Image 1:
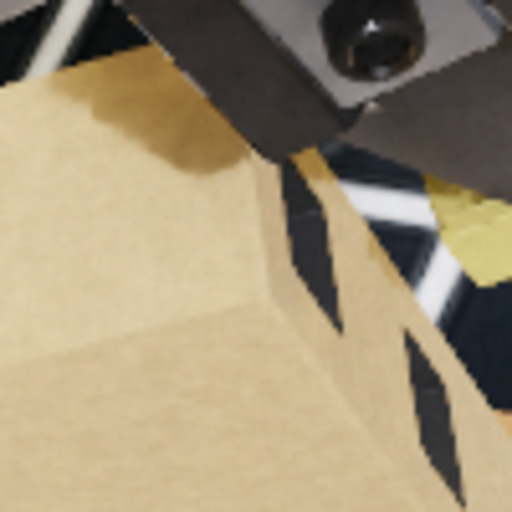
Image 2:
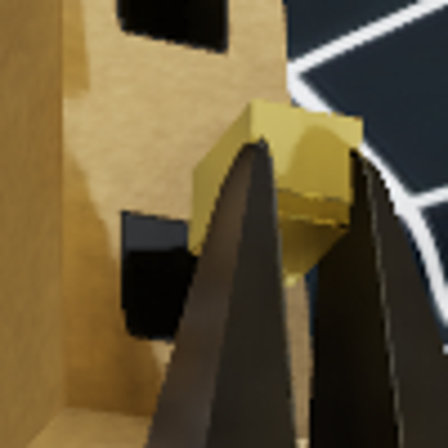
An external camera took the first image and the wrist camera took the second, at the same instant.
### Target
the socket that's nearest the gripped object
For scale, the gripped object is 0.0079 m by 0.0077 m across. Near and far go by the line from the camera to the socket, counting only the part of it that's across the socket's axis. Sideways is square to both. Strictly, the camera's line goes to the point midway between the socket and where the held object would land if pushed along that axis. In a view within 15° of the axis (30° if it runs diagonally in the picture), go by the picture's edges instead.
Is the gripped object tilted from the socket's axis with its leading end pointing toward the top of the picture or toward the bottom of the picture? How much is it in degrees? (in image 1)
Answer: Down, 7°

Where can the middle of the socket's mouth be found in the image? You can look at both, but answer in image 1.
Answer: [308, 237]

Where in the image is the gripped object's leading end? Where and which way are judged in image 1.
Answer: [442, 208]

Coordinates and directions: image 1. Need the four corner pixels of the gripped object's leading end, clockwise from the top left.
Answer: [404, 127], [455, 187], [481, 289], [430, 230]

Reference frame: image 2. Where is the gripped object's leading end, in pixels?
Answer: [242, 230]

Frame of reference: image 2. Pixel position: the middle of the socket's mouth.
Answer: [184, 281]

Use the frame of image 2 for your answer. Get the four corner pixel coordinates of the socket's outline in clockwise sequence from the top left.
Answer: [125, 214], [237, 235], [244, 349], [128, 331]

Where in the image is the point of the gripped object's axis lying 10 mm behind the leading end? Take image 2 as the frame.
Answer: [298, 171]

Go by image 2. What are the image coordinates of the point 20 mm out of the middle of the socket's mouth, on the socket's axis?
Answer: [312, 146]

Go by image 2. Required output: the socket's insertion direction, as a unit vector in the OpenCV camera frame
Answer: [-0.47, 0.54, 0.70]

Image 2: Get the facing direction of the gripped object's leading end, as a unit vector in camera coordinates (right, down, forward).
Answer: [-0.40, 0.47, 0.79]

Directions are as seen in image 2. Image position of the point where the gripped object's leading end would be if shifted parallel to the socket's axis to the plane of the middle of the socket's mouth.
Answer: [191, 284]

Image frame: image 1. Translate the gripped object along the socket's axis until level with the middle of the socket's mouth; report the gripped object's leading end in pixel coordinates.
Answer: [309, 243]

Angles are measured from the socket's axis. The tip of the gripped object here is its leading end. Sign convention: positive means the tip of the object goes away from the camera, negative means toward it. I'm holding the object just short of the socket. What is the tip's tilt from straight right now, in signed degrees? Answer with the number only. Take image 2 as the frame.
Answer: 7

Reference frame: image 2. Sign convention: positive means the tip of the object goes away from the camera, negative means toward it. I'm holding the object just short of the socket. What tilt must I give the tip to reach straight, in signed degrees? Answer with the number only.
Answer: -7
